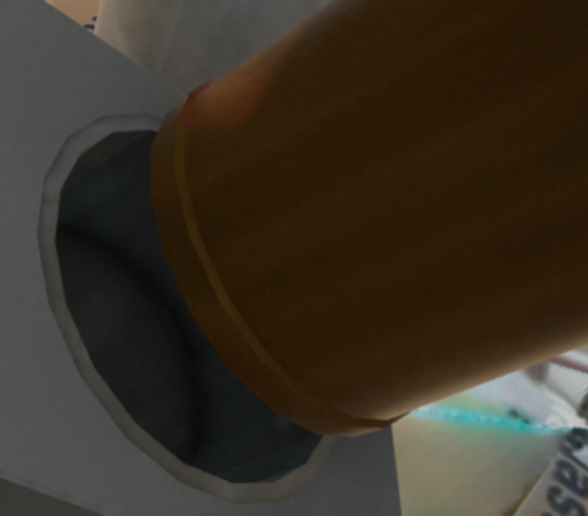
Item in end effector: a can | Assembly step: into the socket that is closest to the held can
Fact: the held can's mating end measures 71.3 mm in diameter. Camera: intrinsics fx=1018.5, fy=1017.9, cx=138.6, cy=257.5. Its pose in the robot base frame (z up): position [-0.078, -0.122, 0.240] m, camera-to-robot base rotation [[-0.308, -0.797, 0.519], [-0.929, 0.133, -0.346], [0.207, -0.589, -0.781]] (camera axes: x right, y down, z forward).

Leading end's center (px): (282, 259)
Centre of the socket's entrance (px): (208, 296)
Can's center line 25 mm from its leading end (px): (392, 200)
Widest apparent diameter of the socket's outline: 383 px
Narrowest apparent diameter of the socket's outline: 231 px
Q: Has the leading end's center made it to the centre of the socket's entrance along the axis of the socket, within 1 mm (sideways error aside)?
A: No
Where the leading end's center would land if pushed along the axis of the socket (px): (231, 287)
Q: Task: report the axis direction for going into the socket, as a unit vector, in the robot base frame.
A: [0.20, 0.46, -0.87]
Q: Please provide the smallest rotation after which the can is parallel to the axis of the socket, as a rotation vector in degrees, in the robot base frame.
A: [-1, 0, 0]
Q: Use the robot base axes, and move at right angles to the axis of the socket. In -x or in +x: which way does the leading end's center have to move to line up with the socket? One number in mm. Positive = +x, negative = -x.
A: -3.0
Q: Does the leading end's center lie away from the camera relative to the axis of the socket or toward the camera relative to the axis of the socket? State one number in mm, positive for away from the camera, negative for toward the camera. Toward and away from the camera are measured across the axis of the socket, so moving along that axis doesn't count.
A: 8.0
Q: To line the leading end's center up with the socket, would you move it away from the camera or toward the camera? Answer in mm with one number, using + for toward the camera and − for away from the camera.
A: 8.0
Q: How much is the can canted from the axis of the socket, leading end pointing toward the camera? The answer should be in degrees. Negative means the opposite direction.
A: 1.1
